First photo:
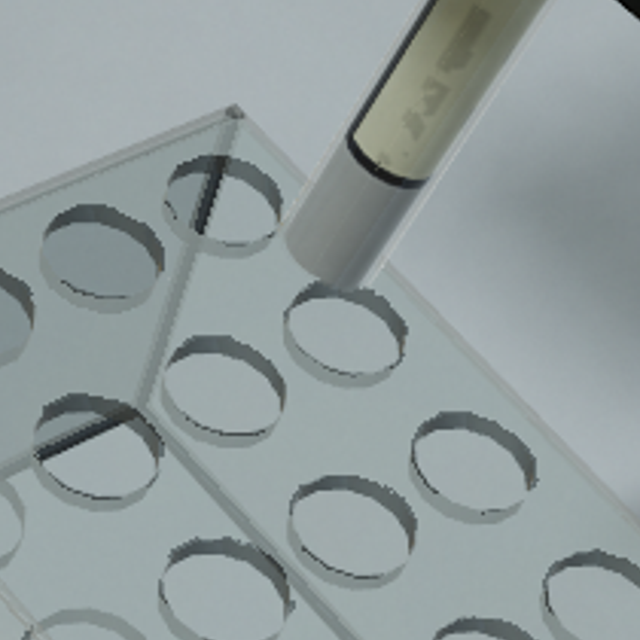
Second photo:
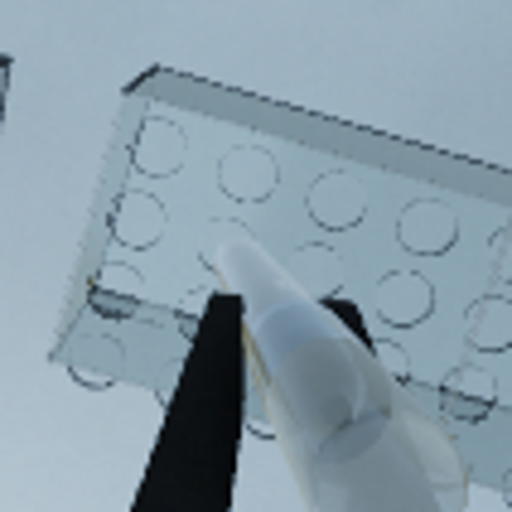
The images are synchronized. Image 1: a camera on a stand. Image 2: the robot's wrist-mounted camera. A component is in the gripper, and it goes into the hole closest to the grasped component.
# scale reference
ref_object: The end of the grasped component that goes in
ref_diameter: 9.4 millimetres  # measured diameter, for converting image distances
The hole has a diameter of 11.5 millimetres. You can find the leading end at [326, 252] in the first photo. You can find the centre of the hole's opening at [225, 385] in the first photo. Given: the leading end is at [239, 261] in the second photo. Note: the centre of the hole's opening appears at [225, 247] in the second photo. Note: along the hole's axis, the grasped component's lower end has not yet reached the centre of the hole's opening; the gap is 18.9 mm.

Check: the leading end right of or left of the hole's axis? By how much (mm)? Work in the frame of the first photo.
5 mm right

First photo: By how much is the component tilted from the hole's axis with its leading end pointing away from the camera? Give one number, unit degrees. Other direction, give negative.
-7

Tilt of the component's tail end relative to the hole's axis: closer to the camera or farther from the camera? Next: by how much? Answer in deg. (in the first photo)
7 deg farther

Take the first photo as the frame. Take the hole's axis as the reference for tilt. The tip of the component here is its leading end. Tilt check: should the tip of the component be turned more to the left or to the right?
right

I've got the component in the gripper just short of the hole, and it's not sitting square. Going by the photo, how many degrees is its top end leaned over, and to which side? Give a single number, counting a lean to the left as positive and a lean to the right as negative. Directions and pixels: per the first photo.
-11°
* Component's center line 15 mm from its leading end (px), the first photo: [406, 127]
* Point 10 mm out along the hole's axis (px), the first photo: [250, 311]
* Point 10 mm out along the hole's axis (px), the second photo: [221, 261]
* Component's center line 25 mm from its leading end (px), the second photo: [249, 278]
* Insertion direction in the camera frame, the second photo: [0.04, -0.14, 0.99]
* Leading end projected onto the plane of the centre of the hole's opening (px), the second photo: [246, 235]
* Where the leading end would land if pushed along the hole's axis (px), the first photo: [275, 394]
